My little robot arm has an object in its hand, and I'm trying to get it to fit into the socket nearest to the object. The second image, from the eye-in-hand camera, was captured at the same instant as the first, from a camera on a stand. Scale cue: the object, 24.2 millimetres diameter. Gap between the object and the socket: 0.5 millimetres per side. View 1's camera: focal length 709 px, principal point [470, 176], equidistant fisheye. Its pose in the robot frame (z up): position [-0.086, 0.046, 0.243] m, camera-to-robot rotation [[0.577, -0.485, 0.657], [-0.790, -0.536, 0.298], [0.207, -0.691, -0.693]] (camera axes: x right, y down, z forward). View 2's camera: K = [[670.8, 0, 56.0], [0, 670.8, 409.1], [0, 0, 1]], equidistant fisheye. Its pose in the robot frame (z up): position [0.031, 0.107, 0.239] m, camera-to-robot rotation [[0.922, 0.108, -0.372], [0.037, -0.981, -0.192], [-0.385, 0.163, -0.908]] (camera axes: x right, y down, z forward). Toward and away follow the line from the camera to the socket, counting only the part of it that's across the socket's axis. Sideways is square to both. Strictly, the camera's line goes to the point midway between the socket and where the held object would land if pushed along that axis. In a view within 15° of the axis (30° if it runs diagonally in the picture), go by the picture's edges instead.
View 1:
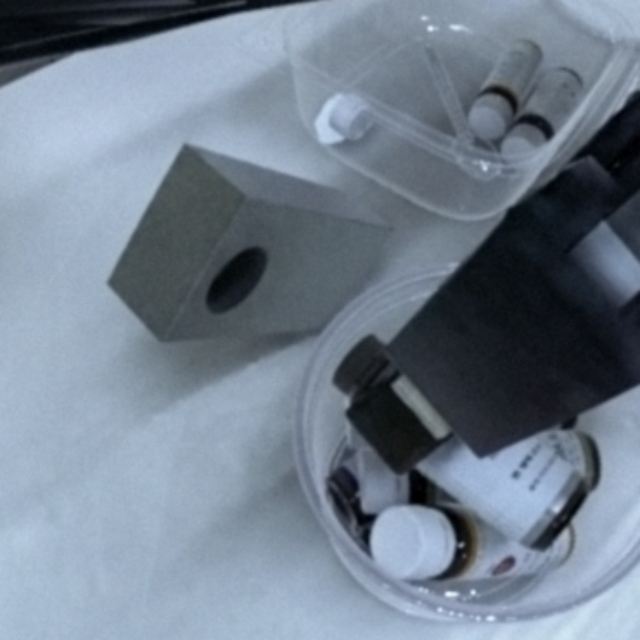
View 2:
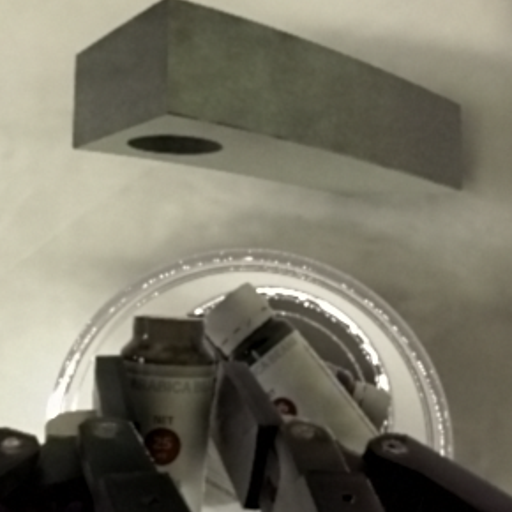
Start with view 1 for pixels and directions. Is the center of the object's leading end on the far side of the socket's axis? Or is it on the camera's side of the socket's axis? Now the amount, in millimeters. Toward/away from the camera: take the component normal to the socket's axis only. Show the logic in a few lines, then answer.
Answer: View 1: leading end at [354, 360], socket at [237, 280]
View 2: leading end at [169, 316], socket at [174, 145]
Let g be the gap along the axis, d the offset away from view 1's camera, and s the offset downward in view 1
s ≈ -4.6 mm
In view 1 it looks 37.4 mm out along the axis: 0.89 g + 0.46 d + 0.01 s = 37.4
In view 2 it looks 0.3 mm across the axis (right is positive): 0.61 d - 0.79 s = 0.3
Solving: g = 44.9 mm, d = -5.5 mm
So: camera's side, 5.5 mm
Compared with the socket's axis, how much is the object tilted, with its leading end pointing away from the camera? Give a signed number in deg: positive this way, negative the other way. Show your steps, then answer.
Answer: If it were straight, the object would be seen about 74° from end-on
It's seen about 74° from end-on
Its back end leans 74 - 74 = 0°
So: 0
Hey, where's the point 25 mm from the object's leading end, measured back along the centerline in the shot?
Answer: [426, 417]
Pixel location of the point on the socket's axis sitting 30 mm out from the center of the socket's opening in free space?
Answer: [309, 343]
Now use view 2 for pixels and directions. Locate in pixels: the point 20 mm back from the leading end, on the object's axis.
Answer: [164, 395]
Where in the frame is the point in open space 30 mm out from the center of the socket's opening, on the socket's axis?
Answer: [170, 258]
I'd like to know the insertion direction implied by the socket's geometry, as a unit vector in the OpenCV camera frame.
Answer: [0.04, -0.98, -0.19]
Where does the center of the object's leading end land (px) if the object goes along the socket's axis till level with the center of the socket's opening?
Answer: [176, 139]
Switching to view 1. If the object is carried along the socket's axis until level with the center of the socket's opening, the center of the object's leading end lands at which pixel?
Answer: [241, 263]
